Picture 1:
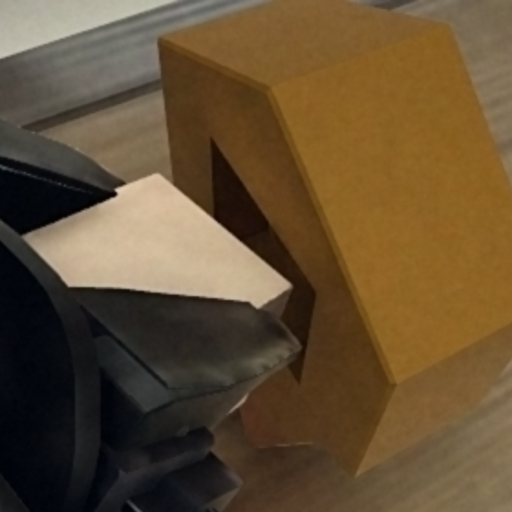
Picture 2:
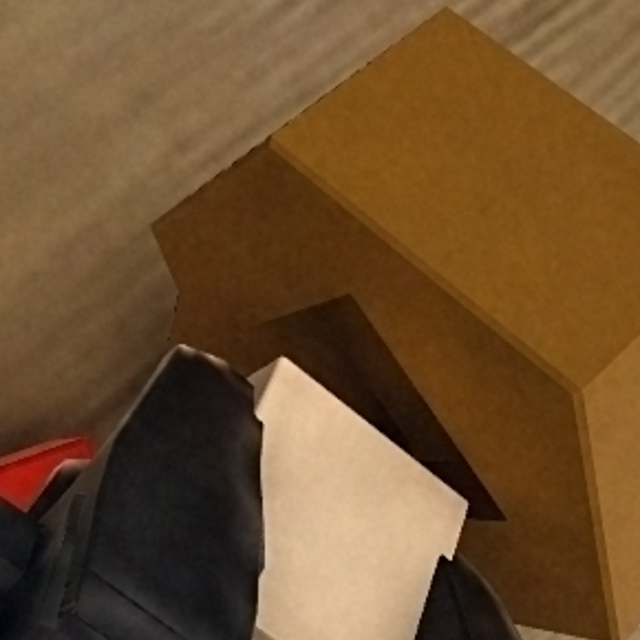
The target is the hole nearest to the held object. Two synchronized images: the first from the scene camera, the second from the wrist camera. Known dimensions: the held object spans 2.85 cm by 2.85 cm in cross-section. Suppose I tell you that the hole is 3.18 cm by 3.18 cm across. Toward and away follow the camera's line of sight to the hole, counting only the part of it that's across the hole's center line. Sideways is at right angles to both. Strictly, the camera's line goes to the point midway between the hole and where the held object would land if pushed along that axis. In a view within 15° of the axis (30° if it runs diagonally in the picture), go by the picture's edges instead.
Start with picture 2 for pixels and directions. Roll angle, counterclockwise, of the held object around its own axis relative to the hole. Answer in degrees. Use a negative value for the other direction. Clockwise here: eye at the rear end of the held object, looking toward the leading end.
3
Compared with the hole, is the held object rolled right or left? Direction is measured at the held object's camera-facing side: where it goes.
Left
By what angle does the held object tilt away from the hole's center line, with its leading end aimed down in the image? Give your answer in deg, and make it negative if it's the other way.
-21
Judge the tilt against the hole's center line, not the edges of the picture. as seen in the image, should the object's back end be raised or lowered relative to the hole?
it should be raised.
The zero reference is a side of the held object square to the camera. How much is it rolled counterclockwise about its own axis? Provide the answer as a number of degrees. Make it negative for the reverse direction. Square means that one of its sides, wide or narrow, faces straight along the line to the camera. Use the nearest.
-25
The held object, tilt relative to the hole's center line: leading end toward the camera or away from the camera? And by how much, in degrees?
Away, 15°
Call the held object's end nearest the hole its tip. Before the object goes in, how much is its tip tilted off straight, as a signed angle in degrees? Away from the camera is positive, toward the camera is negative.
+15°
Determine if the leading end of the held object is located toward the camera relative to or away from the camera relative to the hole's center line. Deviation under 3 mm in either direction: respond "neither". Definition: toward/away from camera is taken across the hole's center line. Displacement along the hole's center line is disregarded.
neither
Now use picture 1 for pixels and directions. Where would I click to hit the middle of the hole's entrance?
(258, 269)
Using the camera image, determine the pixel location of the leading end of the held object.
(204, 292)
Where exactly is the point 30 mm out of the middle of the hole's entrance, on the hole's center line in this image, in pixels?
(85, 345)
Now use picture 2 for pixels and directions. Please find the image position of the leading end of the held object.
(304, 466)
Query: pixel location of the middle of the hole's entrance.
(360, 417)
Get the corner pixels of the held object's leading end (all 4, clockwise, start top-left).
(156, 435), (283, 353), (471, 502), (321, 556)
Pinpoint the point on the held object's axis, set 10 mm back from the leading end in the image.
(276, 533)
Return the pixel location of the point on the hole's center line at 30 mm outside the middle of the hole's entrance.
(182, 576)
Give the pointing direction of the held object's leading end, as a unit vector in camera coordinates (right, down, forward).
[0.38, -0.75, 0.54]
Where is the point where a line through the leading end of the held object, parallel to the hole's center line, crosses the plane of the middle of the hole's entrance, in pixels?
(359, 417)
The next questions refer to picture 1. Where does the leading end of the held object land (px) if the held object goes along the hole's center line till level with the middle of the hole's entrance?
(257, 269)
